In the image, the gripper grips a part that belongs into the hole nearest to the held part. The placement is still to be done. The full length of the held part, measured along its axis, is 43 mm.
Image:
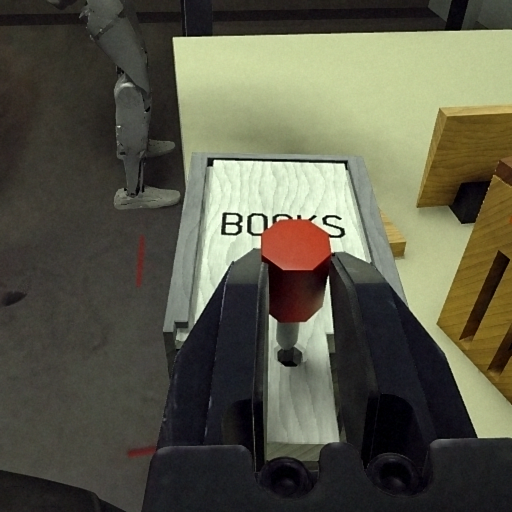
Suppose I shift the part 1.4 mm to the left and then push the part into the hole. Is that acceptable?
No. That move goes the wrong way. Tilt the part's rear end 8° away from the viewer, pivoting on its lower end. Move the part 1.4 mm to the right. Then push it straight in.

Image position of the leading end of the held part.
(286, 345)

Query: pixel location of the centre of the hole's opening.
(290, 354)

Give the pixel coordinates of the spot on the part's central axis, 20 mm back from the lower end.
(290, 304)

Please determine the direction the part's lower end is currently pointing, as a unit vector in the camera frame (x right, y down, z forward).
[-0.01, 0.65, 0.76]

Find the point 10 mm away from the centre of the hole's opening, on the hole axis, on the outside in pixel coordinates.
(292, 330)

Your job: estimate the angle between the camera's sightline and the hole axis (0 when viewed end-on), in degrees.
38°

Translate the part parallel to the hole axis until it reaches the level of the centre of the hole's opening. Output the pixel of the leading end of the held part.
(285, 352)

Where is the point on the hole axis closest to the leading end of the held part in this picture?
(291, 346)
